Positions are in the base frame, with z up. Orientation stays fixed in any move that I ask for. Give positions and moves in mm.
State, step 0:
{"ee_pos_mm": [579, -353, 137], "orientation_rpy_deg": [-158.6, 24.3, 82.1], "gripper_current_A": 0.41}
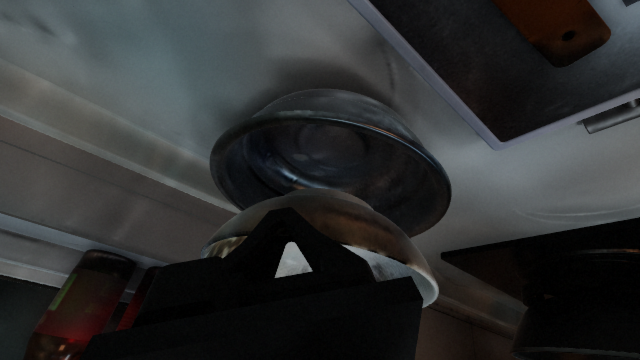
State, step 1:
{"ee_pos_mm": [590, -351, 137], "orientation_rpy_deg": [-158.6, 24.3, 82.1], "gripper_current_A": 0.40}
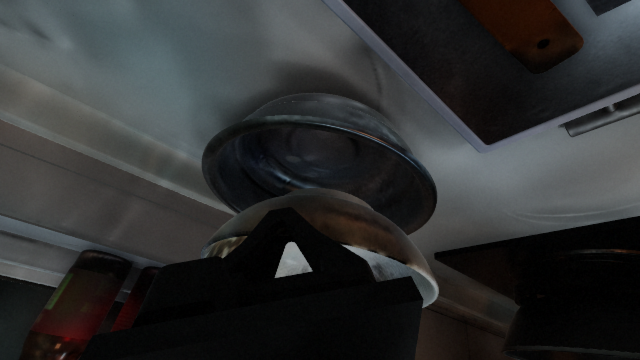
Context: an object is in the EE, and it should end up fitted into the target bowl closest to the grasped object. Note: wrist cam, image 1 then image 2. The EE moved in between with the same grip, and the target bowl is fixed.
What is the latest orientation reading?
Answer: [-158.6, 24.3, 82.1]
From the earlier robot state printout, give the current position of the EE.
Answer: [590, -351, 137]
